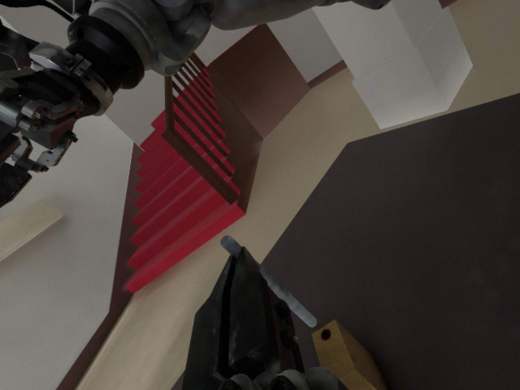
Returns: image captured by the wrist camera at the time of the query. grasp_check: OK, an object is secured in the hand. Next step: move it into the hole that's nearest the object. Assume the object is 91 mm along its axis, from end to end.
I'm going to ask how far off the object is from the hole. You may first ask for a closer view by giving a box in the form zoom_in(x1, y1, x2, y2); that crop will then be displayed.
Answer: zoom_in(250, 270, 350, 370)
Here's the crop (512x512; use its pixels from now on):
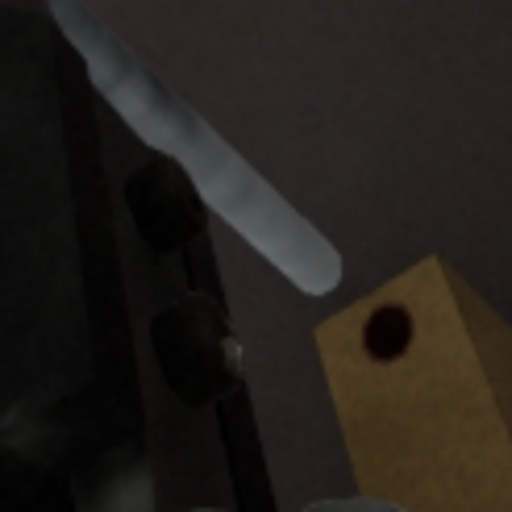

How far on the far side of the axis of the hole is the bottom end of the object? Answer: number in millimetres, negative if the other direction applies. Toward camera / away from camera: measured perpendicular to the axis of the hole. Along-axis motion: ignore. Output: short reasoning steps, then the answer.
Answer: Leading end at (320, 270), hole at (387, 332)
Gap along the axis ≈ 20.0 mm
Pushed straight in, it lands at (408, 353)
Its miss has a component of 29.5 px closer to the camera
Scale that way ≈ 6.66 px/mm
Offset = 29.5 / 6.66 = 4.4 mm
Answer: -4.4

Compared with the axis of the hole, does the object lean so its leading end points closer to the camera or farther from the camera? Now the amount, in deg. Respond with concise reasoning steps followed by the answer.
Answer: Leading end at (320, 270)
50 mm back along its center line: (109, 72)
If it were straight, that would be at (66, 31)
The difference has a component of 52.0 px closer to the camera
At about 5.24 px/mm, that's 52.0 / 5.24 = 9.9 mm
Its rear end leans asin(9.9 / 50) = 11° that way, so its leading end points farther from the camera
Answer: 11° farther
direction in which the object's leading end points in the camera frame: [0.55, 0.67, 0.50]
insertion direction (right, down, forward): [0.64, 0.70, 0.33]
